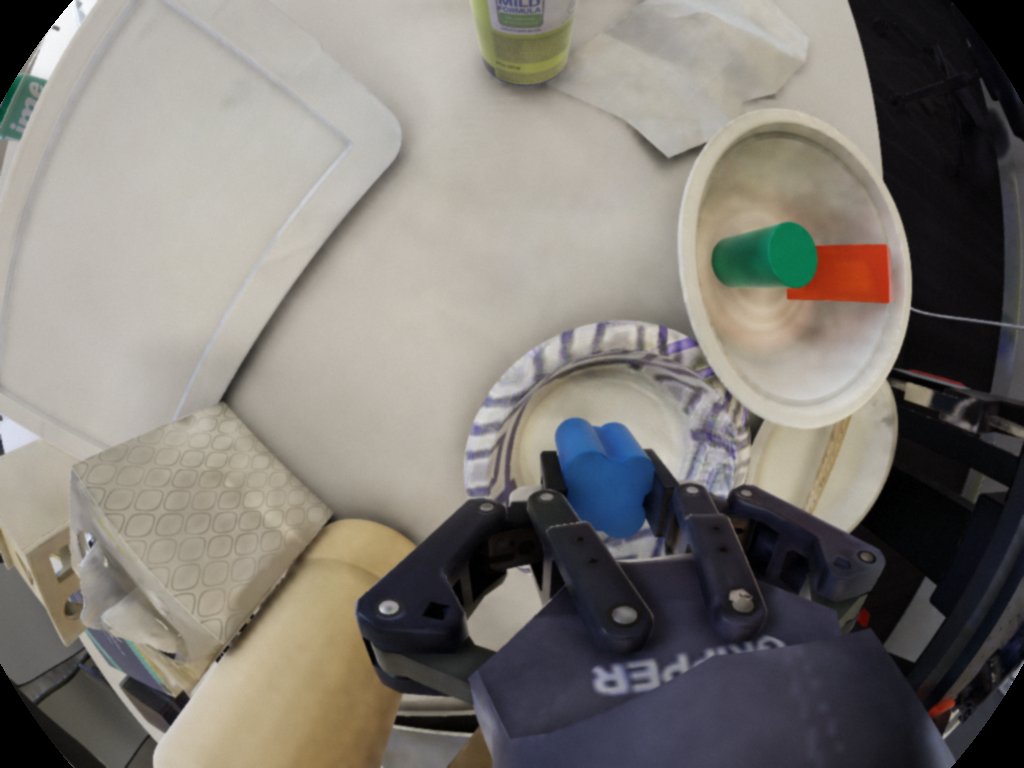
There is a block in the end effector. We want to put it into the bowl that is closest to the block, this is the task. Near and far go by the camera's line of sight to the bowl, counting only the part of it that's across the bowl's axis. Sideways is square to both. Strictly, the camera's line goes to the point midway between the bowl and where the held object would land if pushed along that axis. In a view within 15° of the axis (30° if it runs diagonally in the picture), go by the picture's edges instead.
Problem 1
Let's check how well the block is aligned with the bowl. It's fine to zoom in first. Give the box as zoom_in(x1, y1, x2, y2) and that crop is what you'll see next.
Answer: zoom_in(280, 160, 780, 660)
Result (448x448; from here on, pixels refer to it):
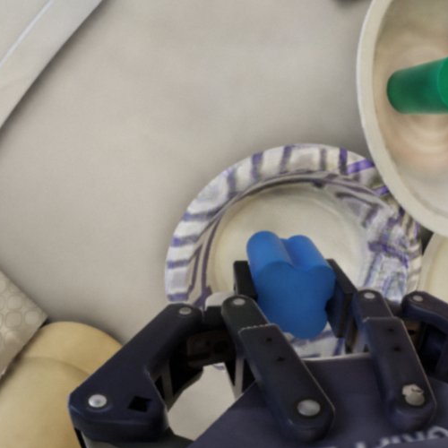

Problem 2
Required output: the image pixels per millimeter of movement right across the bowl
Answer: 1.8

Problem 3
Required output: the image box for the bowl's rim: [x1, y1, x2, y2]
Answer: [187, 171, 407, 377]

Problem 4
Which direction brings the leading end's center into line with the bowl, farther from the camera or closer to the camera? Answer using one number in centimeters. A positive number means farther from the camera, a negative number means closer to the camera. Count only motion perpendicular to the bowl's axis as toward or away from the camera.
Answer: 1.96

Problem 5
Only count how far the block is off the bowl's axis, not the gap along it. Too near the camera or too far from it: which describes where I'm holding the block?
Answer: Too near the camera.

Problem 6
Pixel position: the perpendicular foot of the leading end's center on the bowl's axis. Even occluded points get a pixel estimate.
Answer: [305, 289]

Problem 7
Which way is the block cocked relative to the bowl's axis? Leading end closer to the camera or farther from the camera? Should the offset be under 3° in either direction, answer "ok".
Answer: ok

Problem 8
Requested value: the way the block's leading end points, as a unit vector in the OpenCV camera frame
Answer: [0.02, -0.22, 0.98]

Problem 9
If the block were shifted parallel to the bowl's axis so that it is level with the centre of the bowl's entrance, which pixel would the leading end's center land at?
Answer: [277, 264]

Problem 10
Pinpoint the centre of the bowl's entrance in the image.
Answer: [304, 287]

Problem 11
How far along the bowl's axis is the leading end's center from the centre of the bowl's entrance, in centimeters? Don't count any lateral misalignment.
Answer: 0.19 cm

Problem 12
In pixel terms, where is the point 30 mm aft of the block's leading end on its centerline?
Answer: [288, 292]

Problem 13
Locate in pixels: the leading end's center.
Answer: [278, 265]

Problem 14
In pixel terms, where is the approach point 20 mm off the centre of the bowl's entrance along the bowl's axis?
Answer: [312, 305]

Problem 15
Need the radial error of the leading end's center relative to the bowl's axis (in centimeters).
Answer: 2.12 cm
